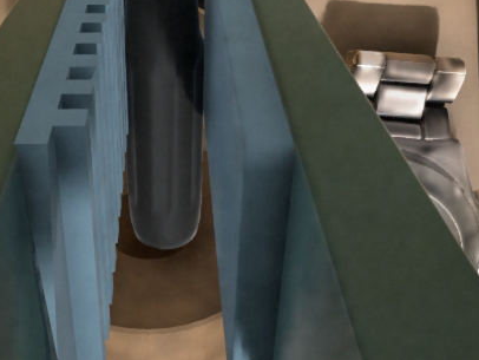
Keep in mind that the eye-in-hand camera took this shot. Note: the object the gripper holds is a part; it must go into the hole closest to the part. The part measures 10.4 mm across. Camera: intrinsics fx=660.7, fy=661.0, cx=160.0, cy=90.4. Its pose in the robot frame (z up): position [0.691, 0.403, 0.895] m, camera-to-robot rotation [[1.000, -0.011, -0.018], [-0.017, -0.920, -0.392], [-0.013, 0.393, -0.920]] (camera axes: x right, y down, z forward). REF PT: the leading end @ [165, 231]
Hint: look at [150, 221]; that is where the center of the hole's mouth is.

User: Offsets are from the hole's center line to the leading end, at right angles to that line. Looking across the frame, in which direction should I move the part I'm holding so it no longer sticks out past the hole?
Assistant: To the left.
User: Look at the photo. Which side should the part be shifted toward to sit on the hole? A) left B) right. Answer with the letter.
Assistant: A
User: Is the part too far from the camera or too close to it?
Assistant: Too close to the camera, by 4.5 mm.
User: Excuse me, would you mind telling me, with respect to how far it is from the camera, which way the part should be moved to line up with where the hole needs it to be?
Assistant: Farther from the camera
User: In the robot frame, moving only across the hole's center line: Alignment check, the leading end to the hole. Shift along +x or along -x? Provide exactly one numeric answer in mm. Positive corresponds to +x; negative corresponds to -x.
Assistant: -2.3
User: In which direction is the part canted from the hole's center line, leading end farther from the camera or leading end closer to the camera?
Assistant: Closer
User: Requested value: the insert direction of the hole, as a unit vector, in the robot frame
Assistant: [0.00, -0.98, -0.21]
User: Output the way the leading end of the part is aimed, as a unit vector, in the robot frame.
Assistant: [0.00, -0.99, -0.14]
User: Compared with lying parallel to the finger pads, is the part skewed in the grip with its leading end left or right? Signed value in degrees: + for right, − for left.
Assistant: 1
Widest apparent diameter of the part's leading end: 64 px
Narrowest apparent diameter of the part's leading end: 45 px
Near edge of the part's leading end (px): [166, 255]
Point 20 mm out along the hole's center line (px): [146, 119]
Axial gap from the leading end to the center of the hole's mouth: 2.5 mm
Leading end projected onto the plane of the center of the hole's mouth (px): [165, 243]
